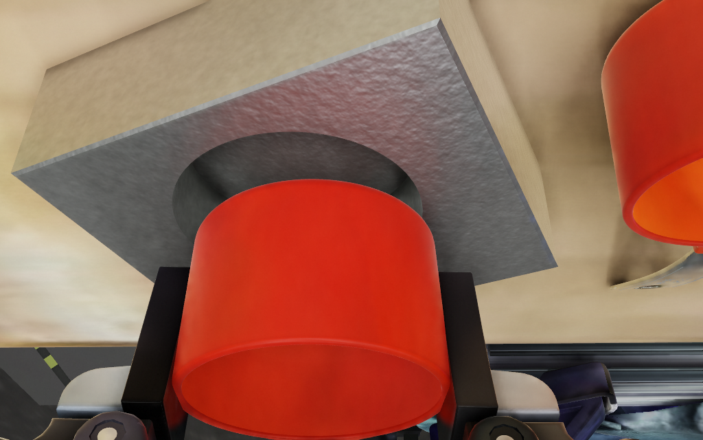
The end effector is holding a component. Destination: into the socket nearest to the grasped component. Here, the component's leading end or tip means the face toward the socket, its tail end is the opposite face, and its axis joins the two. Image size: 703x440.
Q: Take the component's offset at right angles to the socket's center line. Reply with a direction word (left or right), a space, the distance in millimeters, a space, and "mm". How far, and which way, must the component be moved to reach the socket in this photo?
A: left 4 mm
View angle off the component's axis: 58°
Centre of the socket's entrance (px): [298, 216]
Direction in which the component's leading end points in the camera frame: [-0.01, -0.83, 0.55]
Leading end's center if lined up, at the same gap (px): [297, 229]
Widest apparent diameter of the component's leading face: 231 px
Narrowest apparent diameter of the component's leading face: 122 px
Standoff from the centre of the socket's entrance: 0.4 cm
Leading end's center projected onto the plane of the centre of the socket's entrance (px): [316, 228]
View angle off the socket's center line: 54°
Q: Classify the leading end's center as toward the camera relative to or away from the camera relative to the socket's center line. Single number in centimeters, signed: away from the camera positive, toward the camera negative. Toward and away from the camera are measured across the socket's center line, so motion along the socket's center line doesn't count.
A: 0.4
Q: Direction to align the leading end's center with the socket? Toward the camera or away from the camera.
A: Toward
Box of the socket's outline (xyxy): [173, 131, 421, 281]
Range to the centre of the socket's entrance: 16.4 cm
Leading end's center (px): [315, 242]
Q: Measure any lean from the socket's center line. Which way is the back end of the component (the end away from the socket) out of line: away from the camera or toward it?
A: Away from the camera
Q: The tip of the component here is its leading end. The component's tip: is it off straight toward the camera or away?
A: Toward, by 3°.
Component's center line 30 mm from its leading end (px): [312, 374]
